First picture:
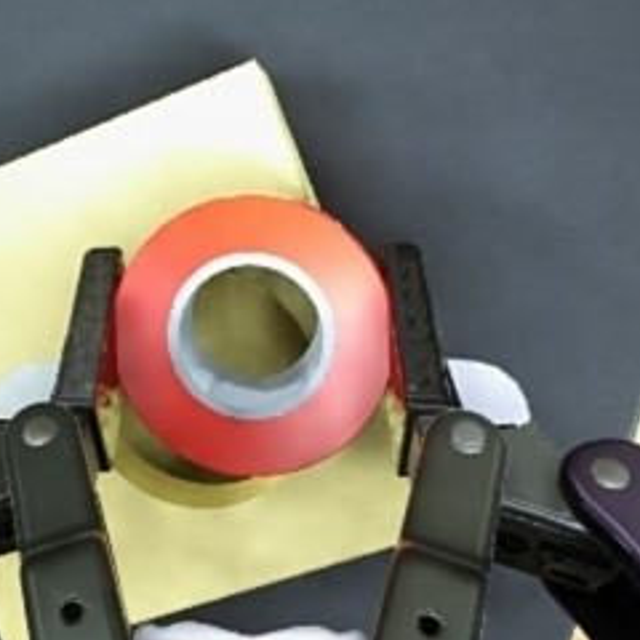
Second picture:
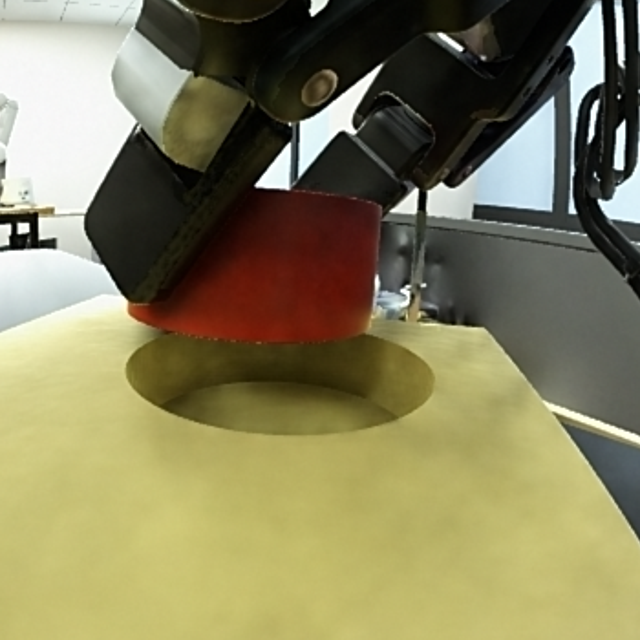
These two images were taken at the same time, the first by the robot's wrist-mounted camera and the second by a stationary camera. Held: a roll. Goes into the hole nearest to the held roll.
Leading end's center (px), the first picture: (254, 314)
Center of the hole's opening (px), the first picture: (196, 387)
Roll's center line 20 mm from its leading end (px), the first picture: (251, 331)
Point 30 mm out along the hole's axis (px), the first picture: (168, 427)
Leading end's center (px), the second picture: (248, 312)
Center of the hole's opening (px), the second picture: (281, 360)
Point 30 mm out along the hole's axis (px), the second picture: (287, 182)
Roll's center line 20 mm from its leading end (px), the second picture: (255, 217)
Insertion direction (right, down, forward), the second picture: [-0.03, 0.97, 0.23]
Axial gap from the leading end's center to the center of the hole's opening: 3.4 mm
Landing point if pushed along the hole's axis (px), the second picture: (248, 327)
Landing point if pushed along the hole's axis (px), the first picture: (256, 311)
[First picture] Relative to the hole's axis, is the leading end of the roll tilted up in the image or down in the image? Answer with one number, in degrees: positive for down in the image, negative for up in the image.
0
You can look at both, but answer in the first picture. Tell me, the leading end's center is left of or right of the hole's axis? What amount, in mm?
Right, 13.0 mm
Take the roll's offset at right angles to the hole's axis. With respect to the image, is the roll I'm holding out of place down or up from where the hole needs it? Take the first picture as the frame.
up
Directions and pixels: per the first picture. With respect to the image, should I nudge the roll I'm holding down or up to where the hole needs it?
down
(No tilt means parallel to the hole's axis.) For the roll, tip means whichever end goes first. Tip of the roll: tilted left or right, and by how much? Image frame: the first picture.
Left by 4°
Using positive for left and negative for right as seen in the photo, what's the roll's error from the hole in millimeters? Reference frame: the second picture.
+6.4 mm
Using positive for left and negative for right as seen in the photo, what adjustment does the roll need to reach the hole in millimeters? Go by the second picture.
-6.4 mm
